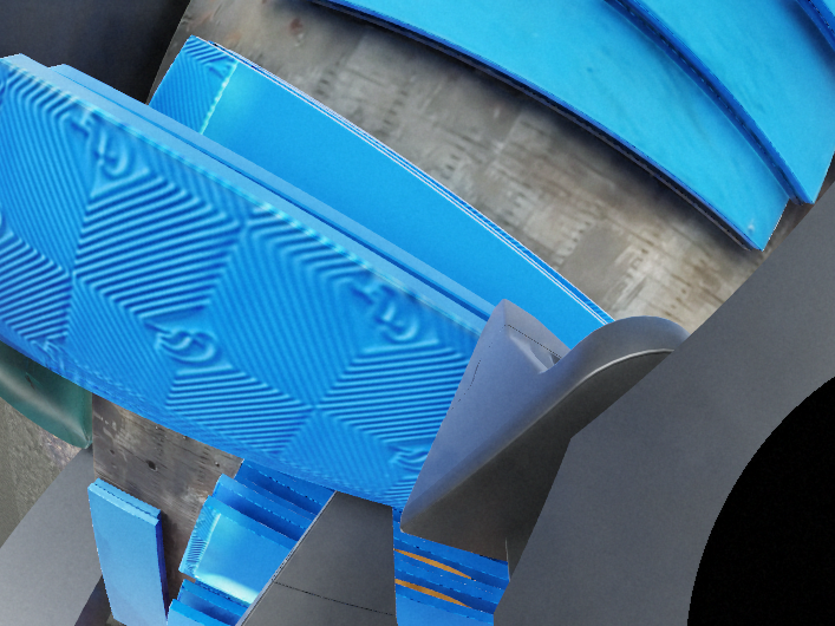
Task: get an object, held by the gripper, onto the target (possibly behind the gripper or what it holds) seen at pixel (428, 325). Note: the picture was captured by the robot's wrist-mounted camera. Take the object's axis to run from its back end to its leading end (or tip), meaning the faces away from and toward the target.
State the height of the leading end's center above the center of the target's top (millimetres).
32 mm

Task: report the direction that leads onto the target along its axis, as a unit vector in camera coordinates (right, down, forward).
[-0.03, -0.42, 0.91]

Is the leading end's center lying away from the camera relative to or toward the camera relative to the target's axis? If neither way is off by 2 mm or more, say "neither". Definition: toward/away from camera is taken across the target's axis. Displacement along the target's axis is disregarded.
Away

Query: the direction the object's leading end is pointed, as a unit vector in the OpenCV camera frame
[-0.08, -0.61, 0.79]

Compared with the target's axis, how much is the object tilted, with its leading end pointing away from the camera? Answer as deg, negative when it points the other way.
-13

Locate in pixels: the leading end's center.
x=446, y=400

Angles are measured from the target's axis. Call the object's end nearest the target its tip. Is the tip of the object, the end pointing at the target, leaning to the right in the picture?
No

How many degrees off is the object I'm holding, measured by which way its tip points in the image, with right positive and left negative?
-3°

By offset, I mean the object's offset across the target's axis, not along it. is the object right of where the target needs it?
yes

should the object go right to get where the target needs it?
no

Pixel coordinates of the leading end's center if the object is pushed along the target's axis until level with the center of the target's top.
x=444, y=354
